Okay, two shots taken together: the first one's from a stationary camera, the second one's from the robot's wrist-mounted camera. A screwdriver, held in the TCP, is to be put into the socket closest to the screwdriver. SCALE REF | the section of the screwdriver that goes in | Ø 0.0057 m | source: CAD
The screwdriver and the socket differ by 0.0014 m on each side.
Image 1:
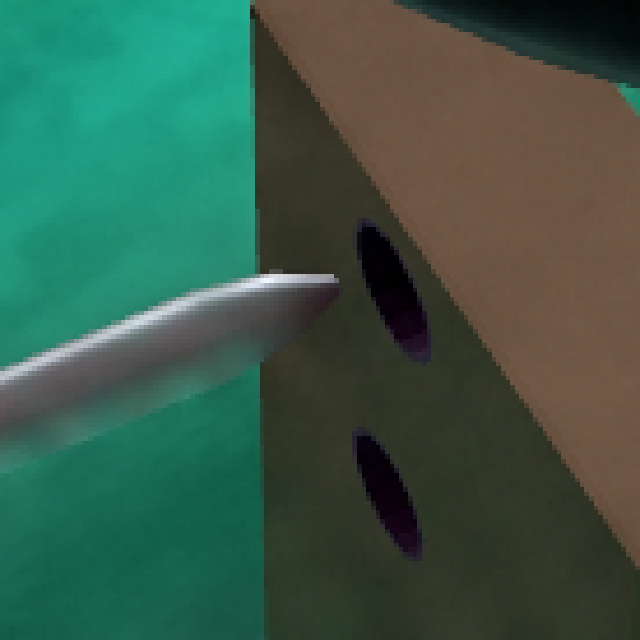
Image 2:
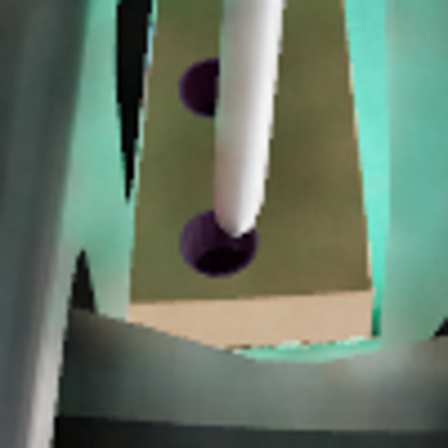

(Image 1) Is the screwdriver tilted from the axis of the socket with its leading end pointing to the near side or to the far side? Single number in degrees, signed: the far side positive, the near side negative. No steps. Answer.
-7

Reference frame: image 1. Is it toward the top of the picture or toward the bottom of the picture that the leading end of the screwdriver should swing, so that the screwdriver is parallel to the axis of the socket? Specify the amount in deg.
2° up
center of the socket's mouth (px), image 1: [392, 291]
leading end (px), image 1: [336, 284]
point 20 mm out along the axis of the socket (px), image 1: [94, 425]
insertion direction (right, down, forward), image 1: [0.89, -0.41, 0.20]
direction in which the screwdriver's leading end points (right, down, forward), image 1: [0.92, -0.38, 0.07]
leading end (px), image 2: [234, 232]
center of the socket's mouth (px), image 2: [219, 242]
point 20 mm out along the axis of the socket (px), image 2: [208, 166]
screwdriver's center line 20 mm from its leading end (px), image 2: [242, 139]
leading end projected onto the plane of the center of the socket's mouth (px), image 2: [235, 242]
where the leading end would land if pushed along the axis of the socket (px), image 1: [376, 266]
